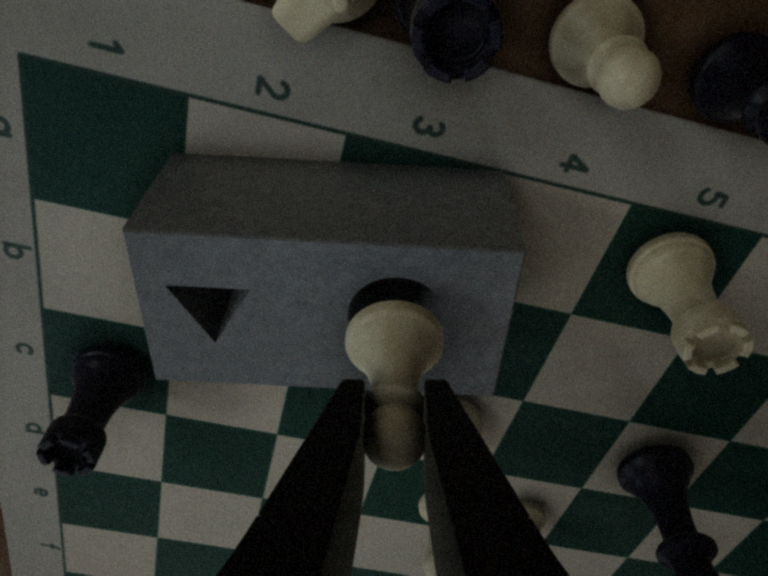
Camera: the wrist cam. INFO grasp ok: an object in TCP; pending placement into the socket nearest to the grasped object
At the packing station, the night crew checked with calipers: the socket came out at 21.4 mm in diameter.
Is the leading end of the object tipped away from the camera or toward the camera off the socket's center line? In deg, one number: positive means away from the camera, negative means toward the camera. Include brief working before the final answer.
If it were straight, the object would be seen about 41° from end-on
It's seen about 43° from end-on
Its rear end leans 43 - 41 = 2° away from the camera, so its leading end points toward the camera
So: -2

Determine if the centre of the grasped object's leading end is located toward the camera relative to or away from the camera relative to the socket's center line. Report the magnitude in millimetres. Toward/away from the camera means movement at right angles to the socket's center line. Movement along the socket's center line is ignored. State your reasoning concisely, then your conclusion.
Leading end at [394, 335], socket at [395, 316]
Gap along the axis ≈ 9.4 mm
Pushed straight in, it lands at [394, 307]
Its miss has a component of 8.9 px toward the camera
Scale that way ≈ 3.49 px/mm
Offset = 8.9 / 3.49 = 2.6 mm
So: Toward, 2.6 mm

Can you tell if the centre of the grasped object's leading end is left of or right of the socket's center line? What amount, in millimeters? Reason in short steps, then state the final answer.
Leading end at [394, 335], socket at [395, 316]
Gap along the axis ≈ 9.4 mm
Pushed straight in, it lands at [394, 307]
Its miss has a component of 0.9 px left
Scale that way ≈ 4.47 px/mm
Offset = 0.9 / 4.47 = 0.2 mm
So: Left, 0.2 mm
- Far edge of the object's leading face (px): [394, 369]
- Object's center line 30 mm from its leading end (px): [394, 452]
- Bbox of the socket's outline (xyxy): [347, 277, 443, 351]
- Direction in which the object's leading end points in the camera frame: [0.01, -0.62, 0.78]
